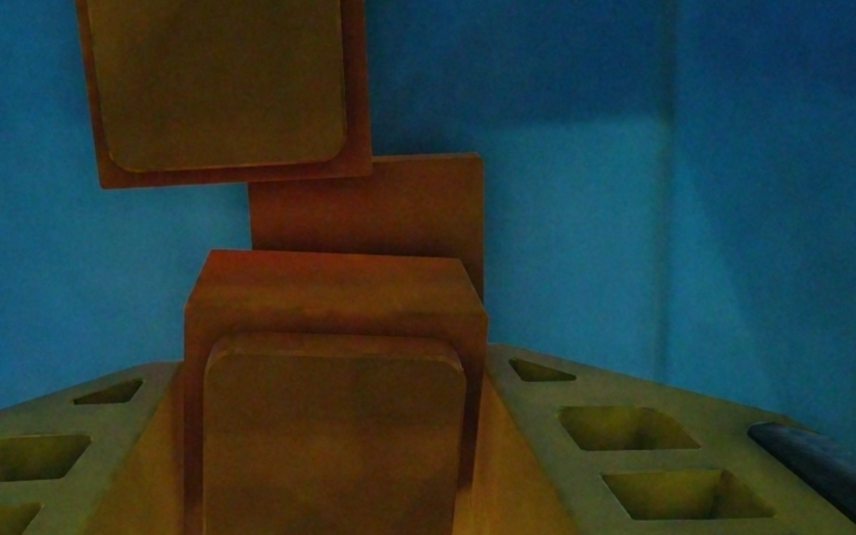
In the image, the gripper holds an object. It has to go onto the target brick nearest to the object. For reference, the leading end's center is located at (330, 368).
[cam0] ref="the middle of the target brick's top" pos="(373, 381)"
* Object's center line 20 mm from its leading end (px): (331, 451)
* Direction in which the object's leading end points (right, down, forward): [-0.04, -0.25, 0.97]
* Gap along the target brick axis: 8.6 mm
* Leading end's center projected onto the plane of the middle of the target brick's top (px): (331, 342)
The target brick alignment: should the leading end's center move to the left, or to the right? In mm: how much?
Right, 5.8 mm
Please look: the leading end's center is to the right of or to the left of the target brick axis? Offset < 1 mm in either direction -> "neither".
Left
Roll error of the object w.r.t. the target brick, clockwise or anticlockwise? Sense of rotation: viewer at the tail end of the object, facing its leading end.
Clockwise
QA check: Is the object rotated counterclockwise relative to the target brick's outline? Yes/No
No
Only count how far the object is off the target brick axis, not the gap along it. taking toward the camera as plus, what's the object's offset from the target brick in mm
+6.2 mm
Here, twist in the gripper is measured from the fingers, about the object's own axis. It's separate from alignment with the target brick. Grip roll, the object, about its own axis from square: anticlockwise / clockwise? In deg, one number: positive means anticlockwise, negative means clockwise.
-5
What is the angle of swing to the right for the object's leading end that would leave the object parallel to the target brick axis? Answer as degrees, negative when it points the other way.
+1
